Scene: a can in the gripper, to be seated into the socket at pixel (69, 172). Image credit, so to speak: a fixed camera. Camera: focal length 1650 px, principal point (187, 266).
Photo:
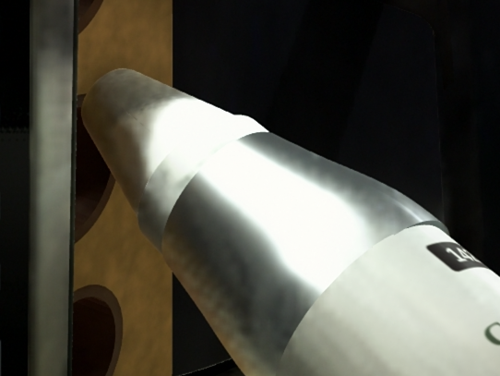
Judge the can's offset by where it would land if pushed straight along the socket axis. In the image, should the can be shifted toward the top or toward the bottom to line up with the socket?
Toward the bottom
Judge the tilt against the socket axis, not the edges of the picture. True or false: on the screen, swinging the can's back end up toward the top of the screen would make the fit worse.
False
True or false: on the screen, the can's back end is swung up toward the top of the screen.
False
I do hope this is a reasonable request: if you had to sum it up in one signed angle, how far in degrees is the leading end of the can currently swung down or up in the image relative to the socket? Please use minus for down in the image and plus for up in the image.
+19.8°
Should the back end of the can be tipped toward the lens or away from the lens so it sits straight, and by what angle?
Away from the lens, 2.9°
